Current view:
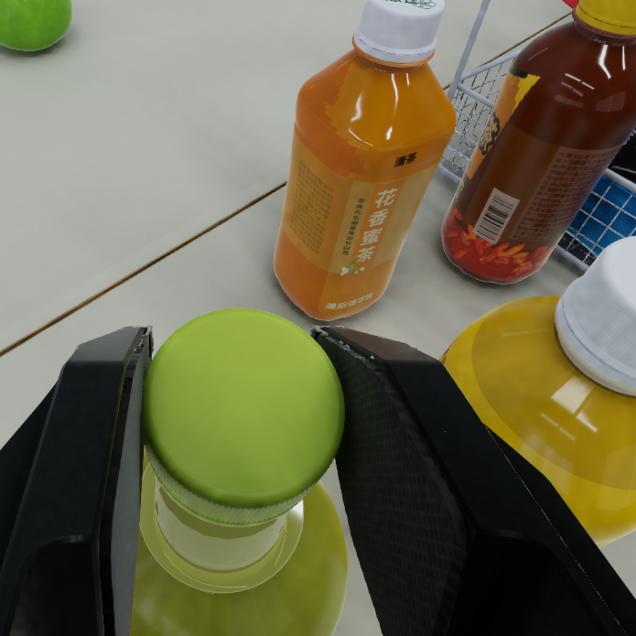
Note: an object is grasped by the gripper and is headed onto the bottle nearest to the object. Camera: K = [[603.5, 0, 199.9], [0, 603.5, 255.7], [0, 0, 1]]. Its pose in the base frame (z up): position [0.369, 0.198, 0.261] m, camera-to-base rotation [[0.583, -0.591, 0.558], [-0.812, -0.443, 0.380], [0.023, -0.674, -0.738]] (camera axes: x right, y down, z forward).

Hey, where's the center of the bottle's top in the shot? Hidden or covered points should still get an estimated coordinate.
[226, 463]

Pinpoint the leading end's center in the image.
[234, 431]

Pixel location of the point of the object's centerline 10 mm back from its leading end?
[239, 413]

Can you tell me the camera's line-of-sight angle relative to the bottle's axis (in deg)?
23.7

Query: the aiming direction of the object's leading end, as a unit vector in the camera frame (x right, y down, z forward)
[-0.03, 0.51, 0.86]

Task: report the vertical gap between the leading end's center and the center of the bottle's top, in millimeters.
5.8

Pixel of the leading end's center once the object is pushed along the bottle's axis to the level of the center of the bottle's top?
[232, 446]

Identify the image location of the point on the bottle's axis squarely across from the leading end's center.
[228, 448]

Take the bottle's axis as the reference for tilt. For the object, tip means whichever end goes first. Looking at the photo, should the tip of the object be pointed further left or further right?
It should be pointed further right.

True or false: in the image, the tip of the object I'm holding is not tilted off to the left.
False

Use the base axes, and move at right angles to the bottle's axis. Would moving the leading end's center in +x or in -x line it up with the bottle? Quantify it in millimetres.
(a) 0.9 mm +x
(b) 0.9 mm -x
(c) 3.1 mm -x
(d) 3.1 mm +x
c

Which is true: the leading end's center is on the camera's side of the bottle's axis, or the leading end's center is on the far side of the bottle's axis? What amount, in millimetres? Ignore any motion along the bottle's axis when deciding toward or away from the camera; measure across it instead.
3.2 mm to the far side

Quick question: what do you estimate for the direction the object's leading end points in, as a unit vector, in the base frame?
[0.16, 0.12, -0.98]

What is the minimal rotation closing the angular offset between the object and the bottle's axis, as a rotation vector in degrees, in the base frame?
[-7, 9, 0]

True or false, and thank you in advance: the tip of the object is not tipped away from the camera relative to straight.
False

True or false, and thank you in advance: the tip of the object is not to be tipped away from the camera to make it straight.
True

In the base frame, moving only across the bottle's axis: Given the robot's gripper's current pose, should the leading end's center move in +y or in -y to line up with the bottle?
-y

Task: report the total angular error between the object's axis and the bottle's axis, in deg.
11.6

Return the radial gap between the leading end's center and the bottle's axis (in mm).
3.3
